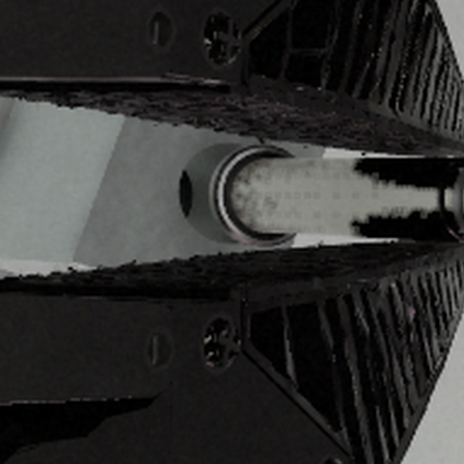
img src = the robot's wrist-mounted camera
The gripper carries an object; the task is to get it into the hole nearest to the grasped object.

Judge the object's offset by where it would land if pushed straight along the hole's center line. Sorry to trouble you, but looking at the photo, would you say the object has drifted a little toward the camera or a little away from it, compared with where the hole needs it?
toward

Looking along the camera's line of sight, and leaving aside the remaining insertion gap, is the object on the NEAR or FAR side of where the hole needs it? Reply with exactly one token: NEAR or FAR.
NEAR

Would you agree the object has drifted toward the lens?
Yes
